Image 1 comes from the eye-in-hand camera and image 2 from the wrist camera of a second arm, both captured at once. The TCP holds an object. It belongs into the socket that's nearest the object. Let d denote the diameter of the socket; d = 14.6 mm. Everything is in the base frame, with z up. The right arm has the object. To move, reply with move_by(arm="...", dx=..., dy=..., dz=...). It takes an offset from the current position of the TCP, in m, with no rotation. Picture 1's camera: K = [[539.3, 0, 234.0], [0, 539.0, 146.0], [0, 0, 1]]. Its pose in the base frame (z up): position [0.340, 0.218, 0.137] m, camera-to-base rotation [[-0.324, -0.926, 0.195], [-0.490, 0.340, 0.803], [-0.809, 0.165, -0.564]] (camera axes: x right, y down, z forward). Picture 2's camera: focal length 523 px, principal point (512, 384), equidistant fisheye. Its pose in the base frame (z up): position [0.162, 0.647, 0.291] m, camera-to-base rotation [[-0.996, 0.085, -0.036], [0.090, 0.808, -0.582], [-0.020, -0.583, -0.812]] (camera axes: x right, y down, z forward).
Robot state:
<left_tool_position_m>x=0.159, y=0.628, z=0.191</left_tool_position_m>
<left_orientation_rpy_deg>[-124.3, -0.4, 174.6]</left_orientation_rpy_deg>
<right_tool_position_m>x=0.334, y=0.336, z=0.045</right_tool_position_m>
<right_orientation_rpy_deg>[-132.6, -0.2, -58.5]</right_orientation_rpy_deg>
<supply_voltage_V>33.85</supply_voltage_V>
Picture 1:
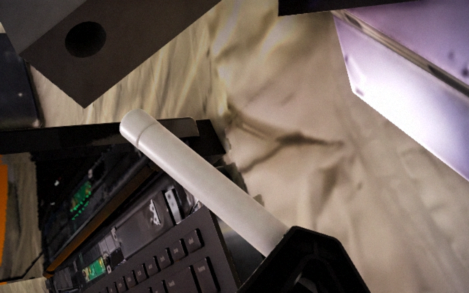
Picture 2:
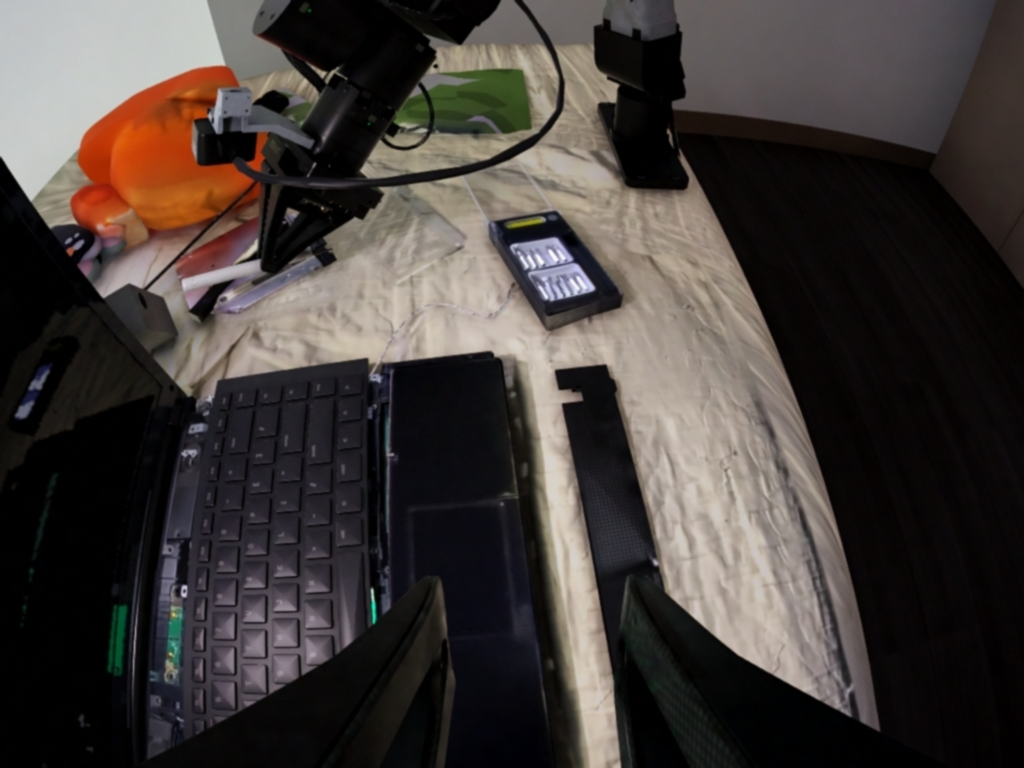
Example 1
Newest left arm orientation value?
[-124.3, -0.4, 174.6]
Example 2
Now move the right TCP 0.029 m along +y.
move_by(arm="right", dx=0.000, dy=0.029, dz=0.000)
